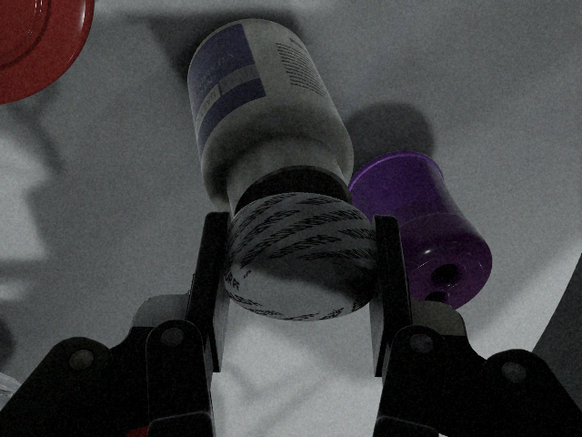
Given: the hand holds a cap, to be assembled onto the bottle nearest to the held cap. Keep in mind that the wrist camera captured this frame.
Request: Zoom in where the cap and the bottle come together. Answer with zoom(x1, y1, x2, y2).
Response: zoom(190, 120, 410, 340)
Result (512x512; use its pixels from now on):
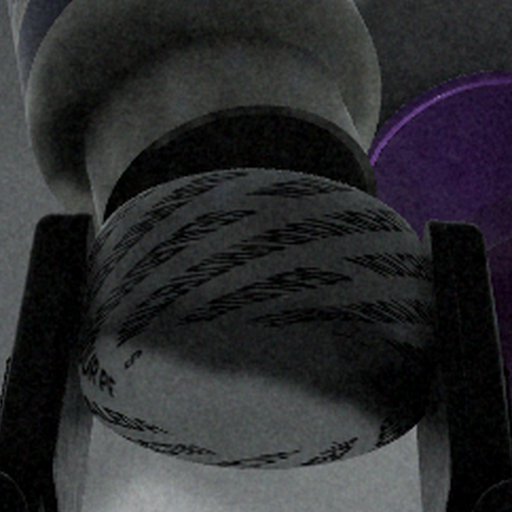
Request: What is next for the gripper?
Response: Swing the cap's rear end 16° right and 12° to the near side, pivoting on its leading end. Then push it straight on.
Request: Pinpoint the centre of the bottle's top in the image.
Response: [241, 220]
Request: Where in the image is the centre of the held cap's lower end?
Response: [258, 267]
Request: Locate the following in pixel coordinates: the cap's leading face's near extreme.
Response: [215, 166]
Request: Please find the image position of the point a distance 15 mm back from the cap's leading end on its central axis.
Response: [254, 383]
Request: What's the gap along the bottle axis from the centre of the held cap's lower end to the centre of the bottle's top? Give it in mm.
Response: 8.3 mm
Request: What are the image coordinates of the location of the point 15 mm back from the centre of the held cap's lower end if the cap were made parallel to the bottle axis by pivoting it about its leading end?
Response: [287, 359]
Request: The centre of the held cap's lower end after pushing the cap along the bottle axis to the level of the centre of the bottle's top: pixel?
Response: [244, 222]
